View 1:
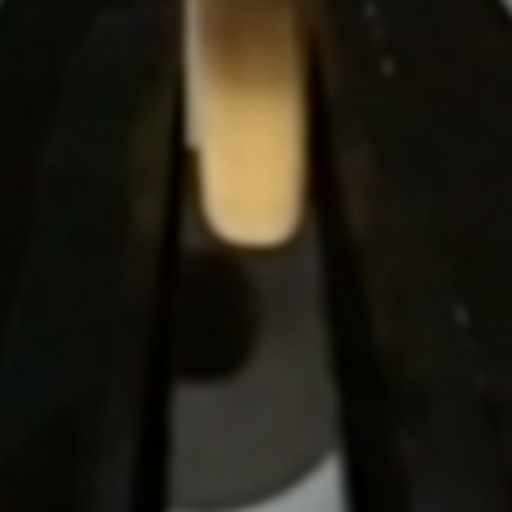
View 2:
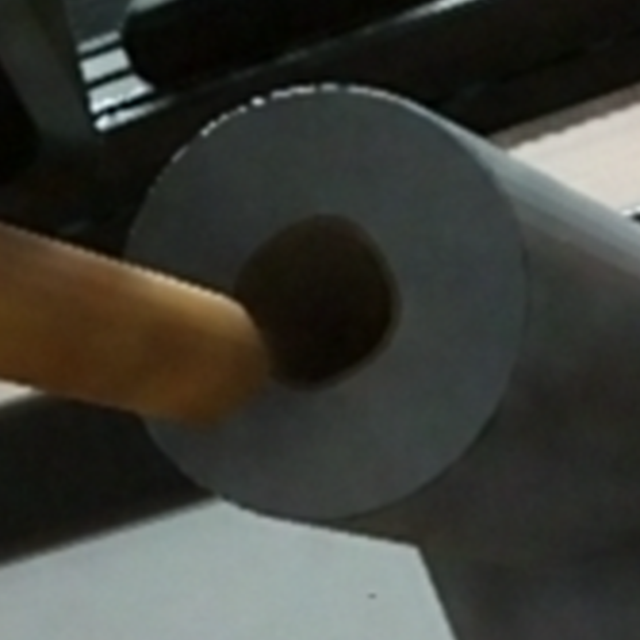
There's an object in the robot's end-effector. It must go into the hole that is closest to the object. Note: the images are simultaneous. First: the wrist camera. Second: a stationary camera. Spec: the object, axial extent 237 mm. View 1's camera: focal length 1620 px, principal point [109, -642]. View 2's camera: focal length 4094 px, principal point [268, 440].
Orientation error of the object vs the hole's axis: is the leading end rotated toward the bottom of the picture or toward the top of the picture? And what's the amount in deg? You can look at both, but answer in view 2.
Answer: 0°
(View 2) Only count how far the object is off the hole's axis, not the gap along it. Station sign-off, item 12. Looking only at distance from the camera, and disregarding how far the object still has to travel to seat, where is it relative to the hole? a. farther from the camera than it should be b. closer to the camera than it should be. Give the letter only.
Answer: a
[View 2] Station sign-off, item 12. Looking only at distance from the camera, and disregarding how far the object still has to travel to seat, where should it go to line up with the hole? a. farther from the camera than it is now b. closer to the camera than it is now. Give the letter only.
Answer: b
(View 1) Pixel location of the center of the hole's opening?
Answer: [193, 314]
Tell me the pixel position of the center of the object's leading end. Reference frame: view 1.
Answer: [253, 201]
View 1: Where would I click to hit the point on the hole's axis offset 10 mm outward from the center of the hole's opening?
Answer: [188, 241]
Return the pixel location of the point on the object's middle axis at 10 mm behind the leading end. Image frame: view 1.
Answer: [252, 120]
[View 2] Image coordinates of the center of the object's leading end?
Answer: [217, 363]
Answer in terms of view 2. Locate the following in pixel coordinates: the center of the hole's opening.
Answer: [316, 303]
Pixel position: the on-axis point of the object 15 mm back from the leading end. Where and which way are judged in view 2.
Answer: [122, 337]
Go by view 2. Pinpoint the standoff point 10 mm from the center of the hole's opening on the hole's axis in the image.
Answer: [262, 283]
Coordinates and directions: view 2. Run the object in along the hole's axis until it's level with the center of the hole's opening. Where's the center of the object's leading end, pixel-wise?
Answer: [276, 380]
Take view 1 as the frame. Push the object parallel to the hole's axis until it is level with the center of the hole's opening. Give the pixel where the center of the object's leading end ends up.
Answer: [256, 279]
